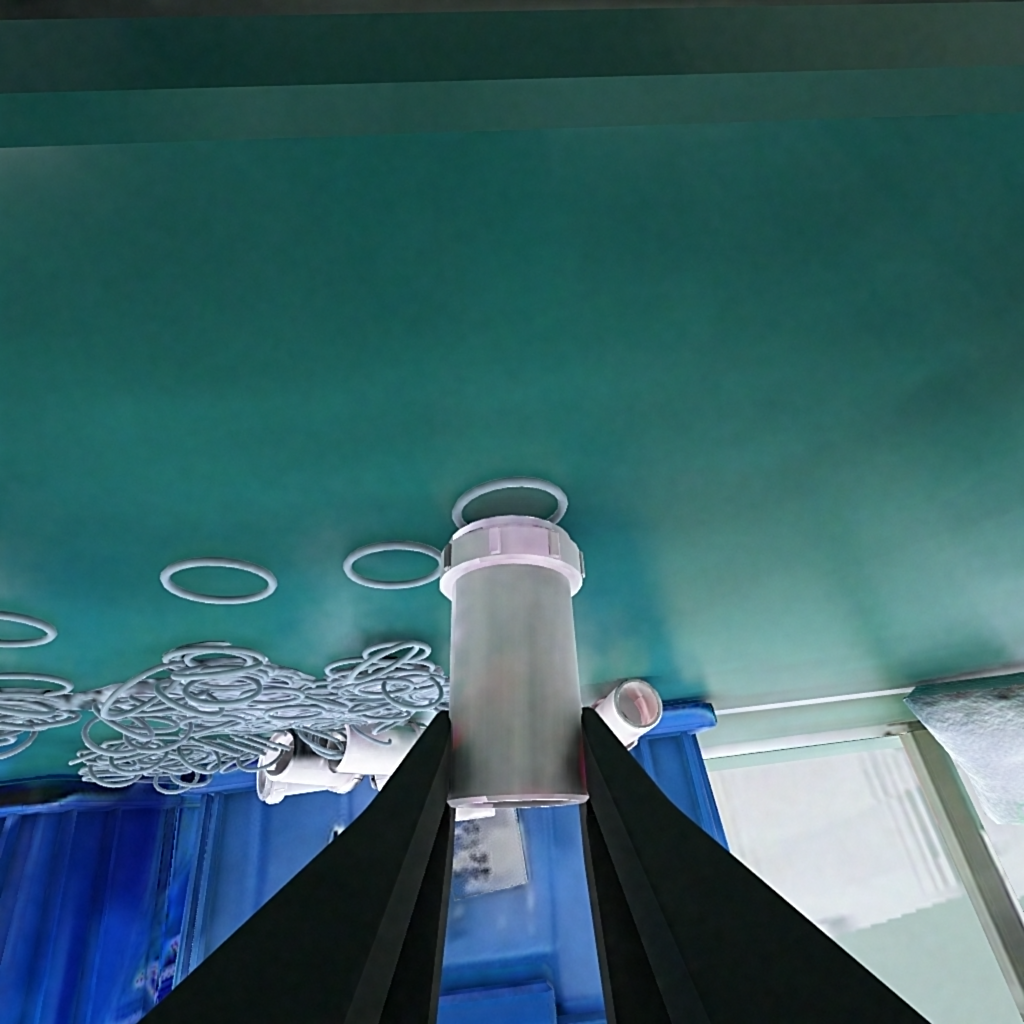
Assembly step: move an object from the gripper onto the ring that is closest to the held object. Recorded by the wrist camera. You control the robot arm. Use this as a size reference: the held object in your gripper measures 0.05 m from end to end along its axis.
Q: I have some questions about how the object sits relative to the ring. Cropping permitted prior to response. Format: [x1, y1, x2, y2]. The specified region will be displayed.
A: [250, 410, 760, 920]
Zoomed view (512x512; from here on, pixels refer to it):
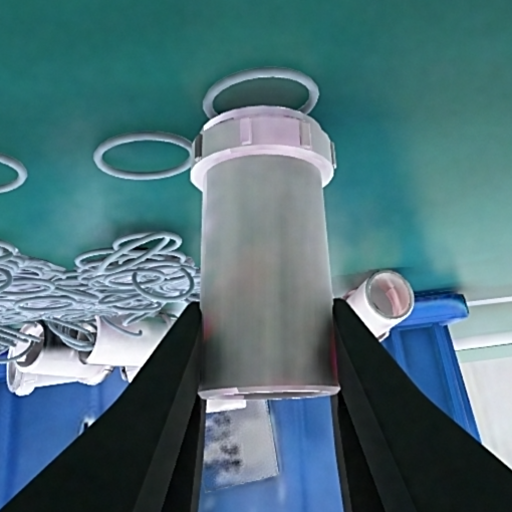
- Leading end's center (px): [260, 134]
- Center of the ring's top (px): [261, 104]
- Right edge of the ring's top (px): [319, 97]
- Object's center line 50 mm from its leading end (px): [269, 393]
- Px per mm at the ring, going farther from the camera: 2.4
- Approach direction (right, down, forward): [-0.11, -0.86, 0.50]
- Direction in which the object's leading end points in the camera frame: [-0.03, -0.86, 0.51]
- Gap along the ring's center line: 0.3 cm
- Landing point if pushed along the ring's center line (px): [259, 123]
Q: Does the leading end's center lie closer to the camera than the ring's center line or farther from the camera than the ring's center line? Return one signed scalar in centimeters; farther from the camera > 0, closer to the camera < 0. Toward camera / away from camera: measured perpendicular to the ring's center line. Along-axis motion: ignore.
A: 0.8
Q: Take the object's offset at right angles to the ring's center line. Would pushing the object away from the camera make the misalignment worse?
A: Yes
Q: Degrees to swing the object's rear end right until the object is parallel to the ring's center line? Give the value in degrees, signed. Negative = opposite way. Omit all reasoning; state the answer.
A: 5
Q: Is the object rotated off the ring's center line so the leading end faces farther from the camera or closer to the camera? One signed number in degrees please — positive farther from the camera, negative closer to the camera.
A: 1
